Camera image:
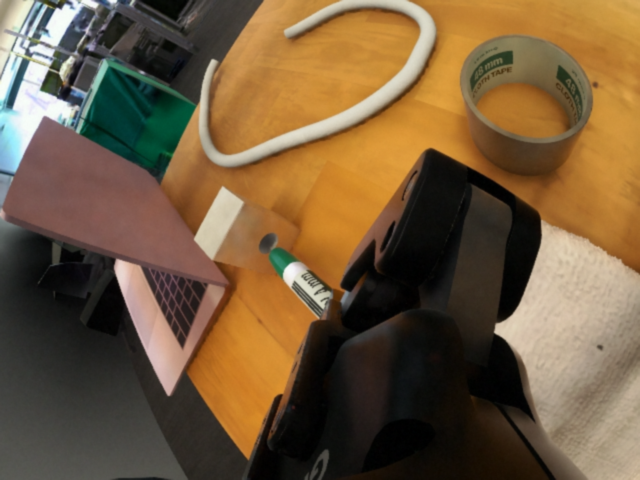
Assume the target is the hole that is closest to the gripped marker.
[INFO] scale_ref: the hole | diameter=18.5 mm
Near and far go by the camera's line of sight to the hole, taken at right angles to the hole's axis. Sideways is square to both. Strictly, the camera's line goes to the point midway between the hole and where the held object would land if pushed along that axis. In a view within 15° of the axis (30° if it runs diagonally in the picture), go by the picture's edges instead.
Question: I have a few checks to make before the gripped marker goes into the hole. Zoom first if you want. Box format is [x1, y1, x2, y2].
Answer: [230, 200, 370, 340]
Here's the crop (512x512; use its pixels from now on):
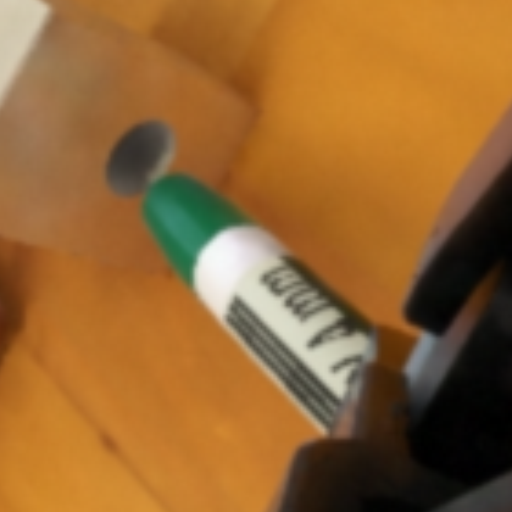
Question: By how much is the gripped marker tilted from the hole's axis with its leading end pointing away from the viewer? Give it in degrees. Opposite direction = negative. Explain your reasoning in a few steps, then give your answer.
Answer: If it were straight, the gripped marker would be seen about 52° from end-on
It's seen about 31° from end-on
Its back end leans 52 - 31 = 21° toward the viewer, so its leading end points away from the viewer
Answer: +21
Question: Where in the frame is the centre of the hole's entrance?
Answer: (141, 159)
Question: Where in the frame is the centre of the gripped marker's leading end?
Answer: (170, 201)
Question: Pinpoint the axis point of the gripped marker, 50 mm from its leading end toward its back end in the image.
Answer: (275, 313)
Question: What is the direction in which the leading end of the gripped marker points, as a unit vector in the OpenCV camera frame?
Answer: [-0.47, -0.33, 0.82]
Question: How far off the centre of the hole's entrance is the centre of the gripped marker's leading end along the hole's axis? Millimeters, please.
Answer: 12.0 mm
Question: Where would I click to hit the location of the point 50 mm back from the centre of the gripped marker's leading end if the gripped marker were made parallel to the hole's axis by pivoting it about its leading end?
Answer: (341, 339)
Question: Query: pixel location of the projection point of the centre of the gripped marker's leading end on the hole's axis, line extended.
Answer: (176, 187)
